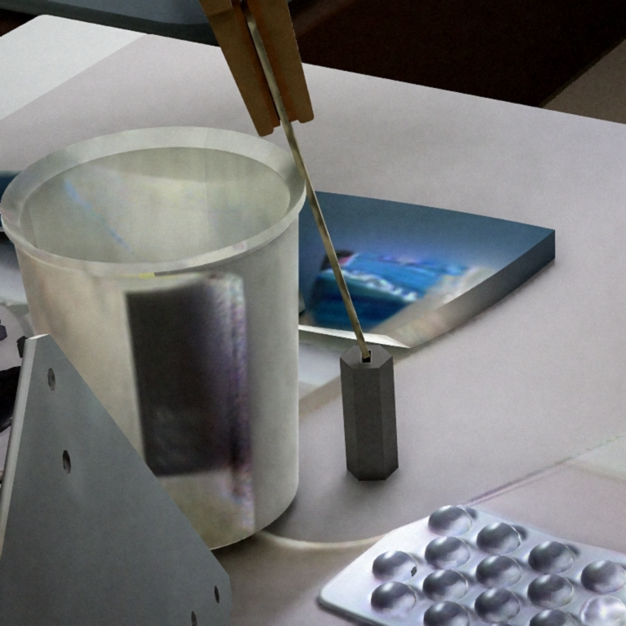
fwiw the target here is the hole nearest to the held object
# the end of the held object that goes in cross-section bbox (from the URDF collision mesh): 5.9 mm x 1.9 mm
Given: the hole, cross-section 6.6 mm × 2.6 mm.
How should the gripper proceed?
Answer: Swing the held object's top 14° right and 3° closer to the camera, pivoting on its bottom. Turn it 9° clockwise, as seen from its top. Shift the held object 3 mm farther from the camera. Then guide it straight in.
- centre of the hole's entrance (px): (366, 356)
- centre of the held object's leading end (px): (366, 356)
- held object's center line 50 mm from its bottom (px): (313, 201)
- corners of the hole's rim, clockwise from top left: (361, 350), (371, 350), (370, 362), (361, 362)
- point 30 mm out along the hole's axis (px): (360, 263)
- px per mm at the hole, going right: 3.5
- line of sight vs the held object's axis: 63°
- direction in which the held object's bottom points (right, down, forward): [0.30, 0.86, 0.42]
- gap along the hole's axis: 2 mm
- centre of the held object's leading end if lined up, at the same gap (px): (365, 351)
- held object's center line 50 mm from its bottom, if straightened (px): (357, 198)
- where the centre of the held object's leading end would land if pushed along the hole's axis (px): (367, 361)
